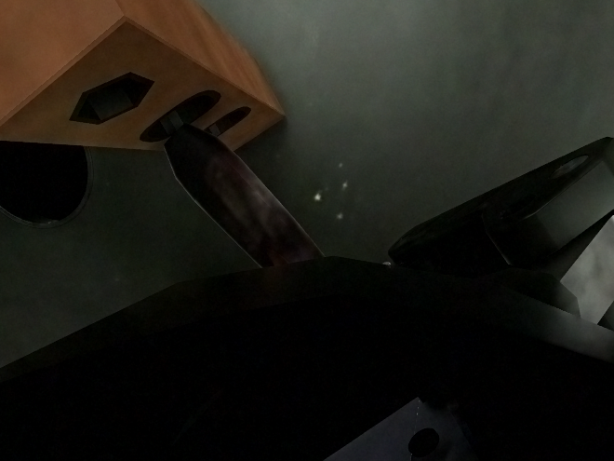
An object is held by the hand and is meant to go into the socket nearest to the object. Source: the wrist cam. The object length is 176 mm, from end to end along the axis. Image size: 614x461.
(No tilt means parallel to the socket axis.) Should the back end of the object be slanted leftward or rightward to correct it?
It should be slanted leftward.

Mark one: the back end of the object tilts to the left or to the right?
right

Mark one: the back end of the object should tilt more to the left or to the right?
left

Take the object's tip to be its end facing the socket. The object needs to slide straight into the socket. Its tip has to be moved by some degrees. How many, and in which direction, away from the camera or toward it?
8 degrees, away from the camera.

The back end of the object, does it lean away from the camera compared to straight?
Yes

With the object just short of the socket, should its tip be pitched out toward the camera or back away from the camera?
Back away from the camera

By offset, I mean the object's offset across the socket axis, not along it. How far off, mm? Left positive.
4.3 mm

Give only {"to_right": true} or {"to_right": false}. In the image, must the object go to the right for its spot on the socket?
{"to_right": true}

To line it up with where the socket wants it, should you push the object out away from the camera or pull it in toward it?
Pull in

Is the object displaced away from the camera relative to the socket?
Yes

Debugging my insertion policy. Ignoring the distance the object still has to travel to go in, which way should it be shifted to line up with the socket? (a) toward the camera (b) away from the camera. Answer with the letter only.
a
